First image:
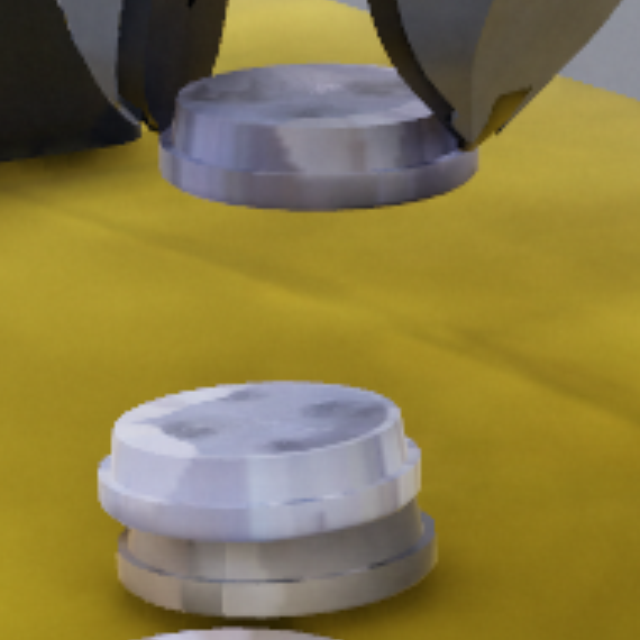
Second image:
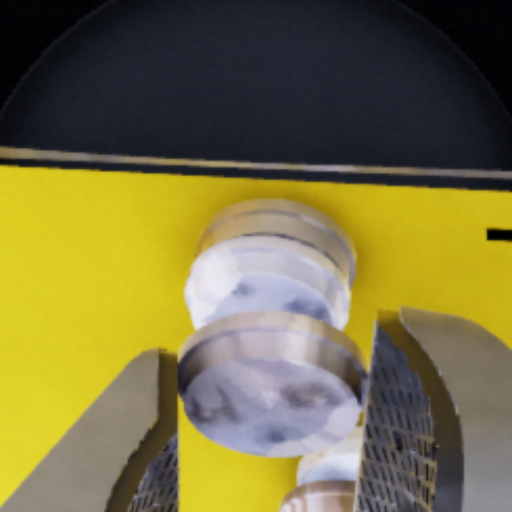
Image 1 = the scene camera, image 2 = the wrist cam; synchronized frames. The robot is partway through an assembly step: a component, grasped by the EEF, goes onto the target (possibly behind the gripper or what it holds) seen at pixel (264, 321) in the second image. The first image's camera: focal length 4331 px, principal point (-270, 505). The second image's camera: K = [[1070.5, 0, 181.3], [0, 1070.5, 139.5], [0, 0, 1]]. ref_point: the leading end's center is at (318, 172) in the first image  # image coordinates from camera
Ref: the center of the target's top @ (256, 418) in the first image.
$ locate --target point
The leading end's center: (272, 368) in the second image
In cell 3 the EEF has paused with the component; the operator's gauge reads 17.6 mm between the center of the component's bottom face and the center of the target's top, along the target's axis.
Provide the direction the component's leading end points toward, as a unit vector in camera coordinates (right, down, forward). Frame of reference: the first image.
[0.04, 0.95, 0.32]

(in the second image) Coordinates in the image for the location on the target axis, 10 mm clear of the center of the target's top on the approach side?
(257, 374)

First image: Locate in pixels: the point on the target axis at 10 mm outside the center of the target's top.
(250, 298)

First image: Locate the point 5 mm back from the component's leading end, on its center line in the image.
(318, 112)

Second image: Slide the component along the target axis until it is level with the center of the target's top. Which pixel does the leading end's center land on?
(282, 271)

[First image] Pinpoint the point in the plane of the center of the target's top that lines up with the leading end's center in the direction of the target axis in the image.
(327, 379)

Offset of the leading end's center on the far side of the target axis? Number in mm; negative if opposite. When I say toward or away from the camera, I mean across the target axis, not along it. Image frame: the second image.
-12.2

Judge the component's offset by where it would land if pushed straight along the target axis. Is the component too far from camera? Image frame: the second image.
No

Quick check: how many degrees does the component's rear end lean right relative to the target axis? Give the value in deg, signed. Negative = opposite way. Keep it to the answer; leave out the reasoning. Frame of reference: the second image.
3

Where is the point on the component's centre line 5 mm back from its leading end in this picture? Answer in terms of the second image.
(270, 399)

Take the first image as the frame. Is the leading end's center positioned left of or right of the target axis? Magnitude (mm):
5.9 mm right

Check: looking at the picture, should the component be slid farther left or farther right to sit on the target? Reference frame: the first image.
Farther left
